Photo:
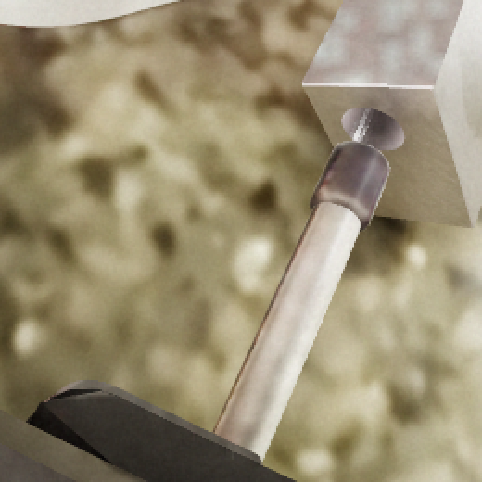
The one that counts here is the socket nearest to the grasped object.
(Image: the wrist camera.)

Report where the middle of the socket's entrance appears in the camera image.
(372, 129)
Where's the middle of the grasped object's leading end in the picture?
(362, 159)
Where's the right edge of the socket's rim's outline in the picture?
(403, 142)
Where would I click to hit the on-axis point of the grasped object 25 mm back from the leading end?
(324, 247)
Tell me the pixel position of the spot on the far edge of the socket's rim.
(365, 146)
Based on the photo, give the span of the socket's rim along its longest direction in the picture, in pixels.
66
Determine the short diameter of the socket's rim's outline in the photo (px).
38
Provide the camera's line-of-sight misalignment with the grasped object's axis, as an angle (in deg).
54
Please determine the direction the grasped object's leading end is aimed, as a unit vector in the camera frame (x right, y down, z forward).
[0.38, -0.87, 0.30]
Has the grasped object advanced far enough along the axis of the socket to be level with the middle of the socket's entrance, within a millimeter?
No
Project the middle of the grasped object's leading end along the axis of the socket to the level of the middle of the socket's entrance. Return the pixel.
(370, 139)
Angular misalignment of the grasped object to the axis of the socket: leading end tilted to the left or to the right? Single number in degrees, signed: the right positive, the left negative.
1
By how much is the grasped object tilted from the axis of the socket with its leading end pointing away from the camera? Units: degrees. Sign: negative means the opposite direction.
2
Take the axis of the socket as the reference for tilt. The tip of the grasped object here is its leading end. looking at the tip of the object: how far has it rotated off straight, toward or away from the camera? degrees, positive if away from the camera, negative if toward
+2°
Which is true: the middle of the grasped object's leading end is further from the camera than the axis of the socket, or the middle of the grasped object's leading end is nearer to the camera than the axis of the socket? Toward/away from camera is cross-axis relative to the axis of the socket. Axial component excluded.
Further
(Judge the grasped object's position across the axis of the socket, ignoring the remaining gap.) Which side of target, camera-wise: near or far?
Far.
